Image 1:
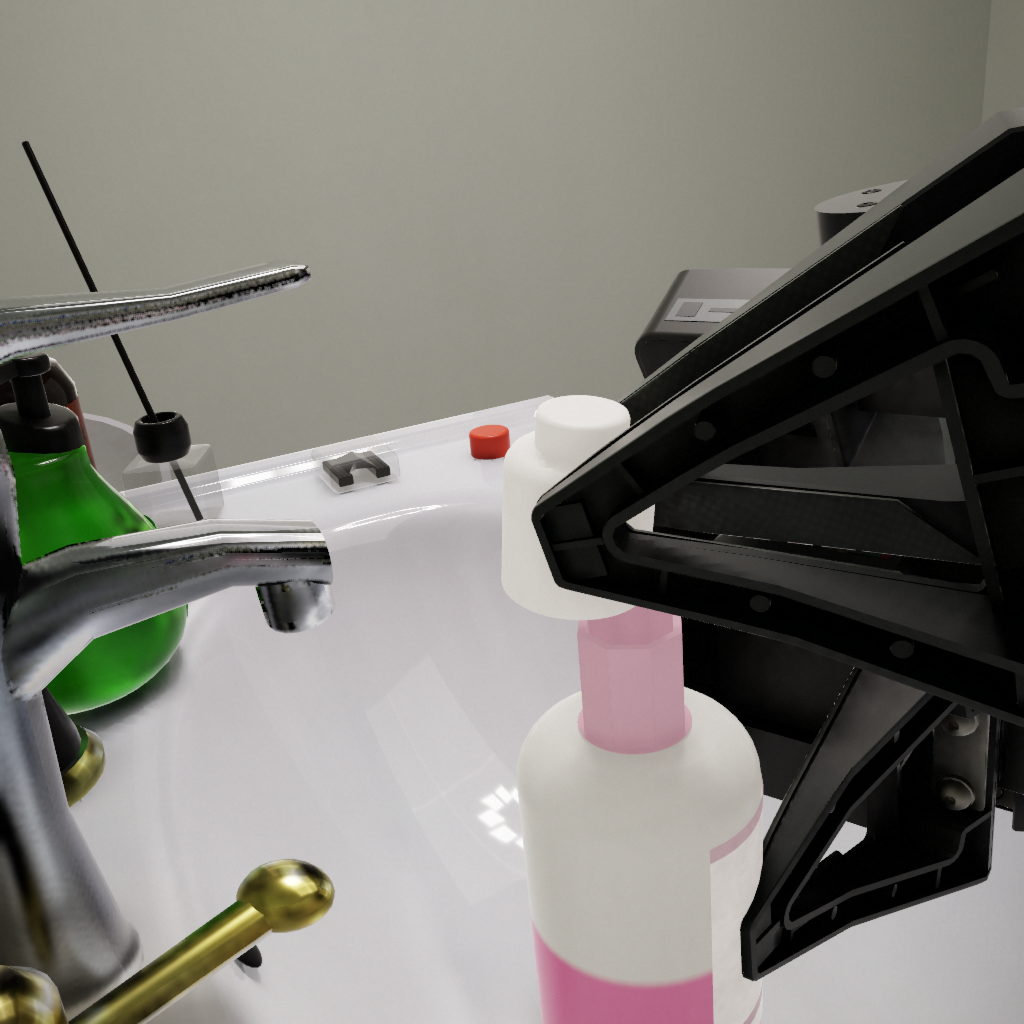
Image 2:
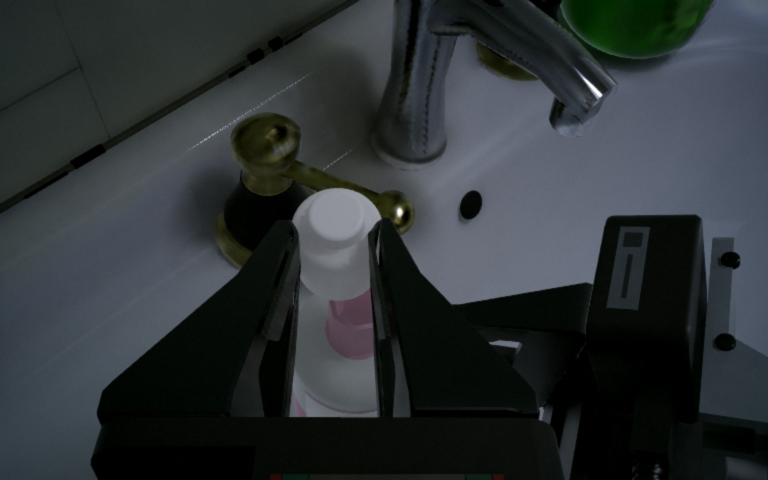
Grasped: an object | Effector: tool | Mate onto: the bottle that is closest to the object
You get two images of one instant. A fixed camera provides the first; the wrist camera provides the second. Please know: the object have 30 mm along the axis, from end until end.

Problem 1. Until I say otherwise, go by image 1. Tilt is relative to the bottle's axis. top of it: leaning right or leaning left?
right
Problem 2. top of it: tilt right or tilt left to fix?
left
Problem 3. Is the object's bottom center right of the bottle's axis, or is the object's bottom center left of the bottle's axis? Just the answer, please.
left
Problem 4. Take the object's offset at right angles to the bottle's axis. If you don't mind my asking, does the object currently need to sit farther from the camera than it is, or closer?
farther
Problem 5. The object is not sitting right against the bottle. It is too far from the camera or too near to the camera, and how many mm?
Too near to the camera, by 4.2 mm.
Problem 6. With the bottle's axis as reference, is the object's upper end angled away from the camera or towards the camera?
towards
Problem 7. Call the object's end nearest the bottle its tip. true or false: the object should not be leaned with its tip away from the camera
true
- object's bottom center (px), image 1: (574,580)
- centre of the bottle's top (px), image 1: (630,623)
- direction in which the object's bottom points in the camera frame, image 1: [-0.02, 0.89, 0.46]
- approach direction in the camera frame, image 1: [0.09, 0.92, 0.39]
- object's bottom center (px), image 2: (339,261)
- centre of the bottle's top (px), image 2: (360,301)
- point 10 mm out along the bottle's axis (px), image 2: (361,285)
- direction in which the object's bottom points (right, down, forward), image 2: [-0.04, 0.41, 0.91]
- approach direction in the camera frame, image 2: [-0.07, 0.52, 0.85]
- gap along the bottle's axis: 10.7 mm
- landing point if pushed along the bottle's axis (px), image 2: (338,279)
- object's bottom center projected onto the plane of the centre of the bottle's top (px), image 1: (578,638)
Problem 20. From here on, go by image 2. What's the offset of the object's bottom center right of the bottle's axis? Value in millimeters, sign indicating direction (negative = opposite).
-6.7
